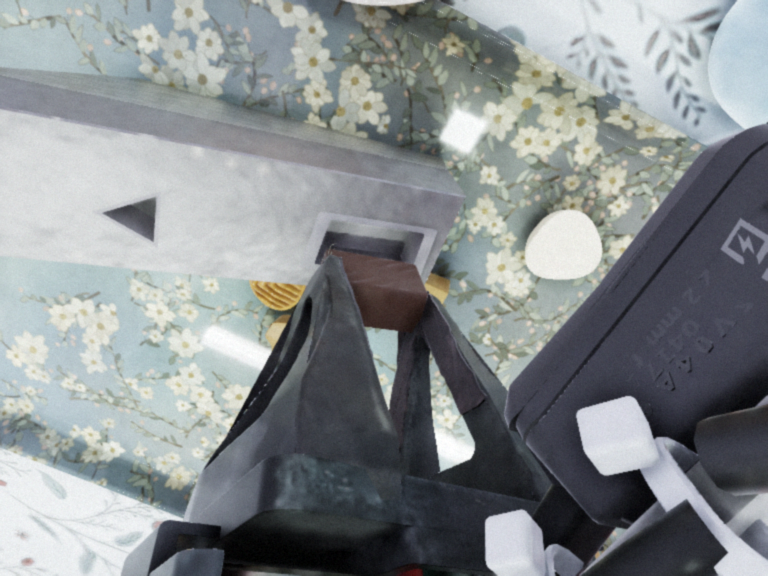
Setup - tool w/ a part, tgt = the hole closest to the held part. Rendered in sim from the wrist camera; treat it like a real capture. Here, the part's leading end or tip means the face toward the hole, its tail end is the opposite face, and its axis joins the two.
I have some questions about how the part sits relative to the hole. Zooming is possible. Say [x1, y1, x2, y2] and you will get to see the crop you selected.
[240, 160, 450, 370]
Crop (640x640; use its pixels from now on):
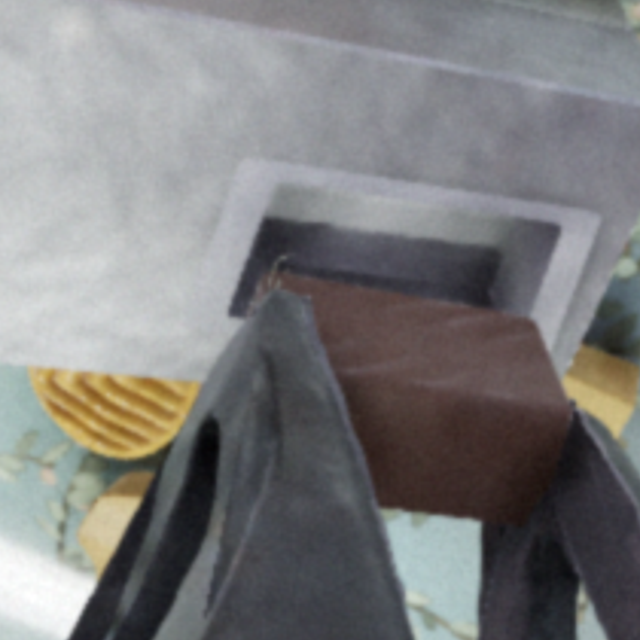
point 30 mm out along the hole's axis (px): (464, 436)
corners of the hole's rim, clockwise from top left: (268, 178), (572, 225), (517, 350), (227, 317)
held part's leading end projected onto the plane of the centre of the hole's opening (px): (363, 285)
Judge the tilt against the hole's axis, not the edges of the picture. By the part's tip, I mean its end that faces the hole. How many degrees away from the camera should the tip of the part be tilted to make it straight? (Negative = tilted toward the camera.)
-7°
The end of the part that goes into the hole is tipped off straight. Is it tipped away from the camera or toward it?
away
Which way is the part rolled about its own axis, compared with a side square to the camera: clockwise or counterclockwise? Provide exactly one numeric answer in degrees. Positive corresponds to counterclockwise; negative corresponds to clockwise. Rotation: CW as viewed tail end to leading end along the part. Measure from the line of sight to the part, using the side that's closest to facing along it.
-29
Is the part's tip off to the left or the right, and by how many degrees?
The right, 2°
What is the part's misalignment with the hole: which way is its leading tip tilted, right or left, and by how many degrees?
Right, 2 degrees
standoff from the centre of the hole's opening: 1.09 cm
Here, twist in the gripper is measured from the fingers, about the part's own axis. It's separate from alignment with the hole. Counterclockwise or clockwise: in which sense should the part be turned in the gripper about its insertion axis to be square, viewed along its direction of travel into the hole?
Clockwise
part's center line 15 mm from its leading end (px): (403, 418)
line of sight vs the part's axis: 34°
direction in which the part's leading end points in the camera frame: [-0.17, -0.57, 0.80]
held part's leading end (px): (383, 341)
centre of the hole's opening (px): (400, 270)
